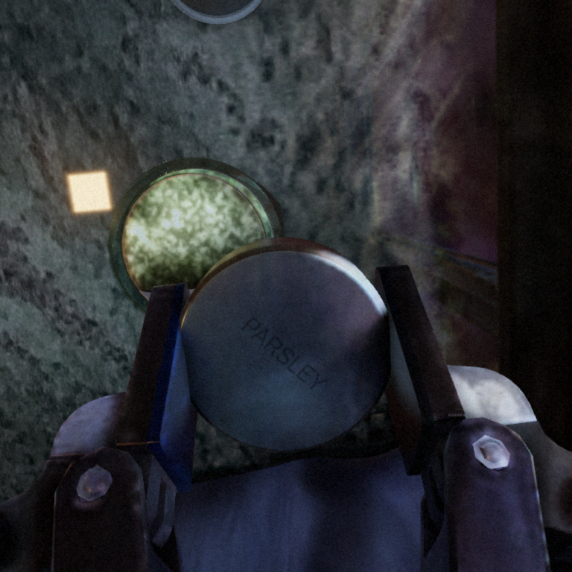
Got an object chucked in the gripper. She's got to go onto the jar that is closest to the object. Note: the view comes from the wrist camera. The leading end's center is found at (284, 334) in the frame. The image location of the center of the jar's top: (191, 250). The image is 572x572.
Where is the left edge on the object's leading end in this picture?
(186, 334)
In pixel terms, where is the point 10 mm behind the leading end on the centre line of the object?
(284, 349)
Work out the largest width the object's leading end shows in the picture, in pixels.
195 px
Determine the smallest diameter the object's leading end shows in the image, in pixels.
186 px
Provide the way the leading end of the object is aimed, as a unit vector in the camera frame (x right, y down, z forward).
[-0.01, -0.21, 0.98]
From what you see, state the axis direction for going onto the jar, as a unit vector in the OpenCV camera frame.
[-0.01, -0.19, 0.98]
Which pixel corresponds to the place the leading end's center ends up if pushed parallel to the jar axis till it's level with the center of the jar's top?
(284, 326)
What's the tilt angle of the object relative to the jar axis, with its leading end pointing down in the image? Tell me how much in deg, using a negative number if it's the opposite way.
-1
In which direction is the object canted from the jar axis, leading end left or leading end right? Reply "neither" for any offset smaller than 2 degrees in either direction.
neither
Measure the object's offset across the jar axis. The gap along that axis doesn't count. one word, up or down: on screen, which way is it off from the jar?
down
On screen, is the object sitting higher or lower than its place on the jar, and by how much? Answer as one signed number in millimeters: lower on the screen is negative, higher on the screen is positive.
-18.5 mm
